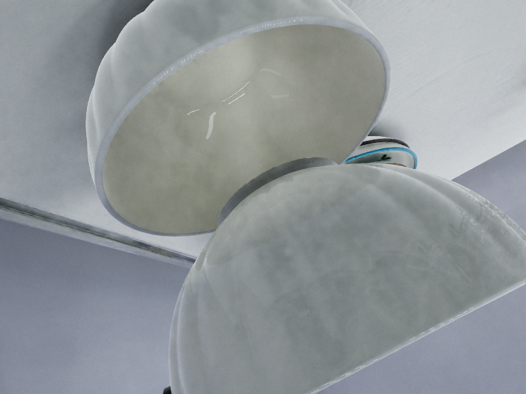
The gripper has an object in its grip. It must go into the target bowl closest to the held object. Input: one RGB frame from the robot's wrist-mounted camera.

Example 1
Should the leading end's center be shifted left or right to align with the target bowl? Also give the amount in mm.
Left, 0.1 mm

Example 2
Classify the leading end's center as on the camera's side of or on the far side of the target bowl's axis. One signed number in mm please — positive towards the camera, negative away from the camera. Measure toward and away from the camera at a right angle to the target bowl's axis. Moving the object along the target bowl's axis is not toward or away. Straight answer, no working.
-11.3

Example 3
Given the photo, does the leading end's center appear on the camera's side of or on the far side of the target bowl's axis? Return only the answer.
Far side

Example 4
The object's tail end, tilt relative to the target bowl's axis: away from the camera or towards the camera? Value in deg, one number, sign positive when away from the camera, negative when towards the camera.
-4

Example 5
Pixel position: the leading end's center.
[280, 202]

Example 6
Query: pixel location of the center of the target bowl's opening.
[256, 156]

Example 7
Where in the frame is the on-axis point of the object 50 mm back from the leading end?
[342, 318]

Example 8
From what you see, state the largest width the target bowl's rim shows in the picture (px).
307 px

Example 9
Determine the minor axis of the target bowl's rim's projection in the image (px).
169 px

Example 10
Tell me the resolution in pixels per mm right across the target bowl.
2.5

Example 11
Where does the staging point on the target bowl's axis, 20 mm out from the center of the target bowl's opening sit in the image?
[277, 197]

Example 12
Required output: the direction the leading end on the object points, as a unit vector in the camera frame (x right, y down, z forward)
[-0.39, -0.79, 0.48]

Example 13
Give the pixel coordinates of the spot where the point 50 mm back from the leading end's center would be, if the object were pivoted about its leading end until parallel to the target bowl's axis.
[341, 319]

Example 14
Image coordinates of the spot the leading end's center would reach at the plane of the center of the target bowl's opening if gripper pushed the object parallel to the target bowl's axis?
[263, 168]
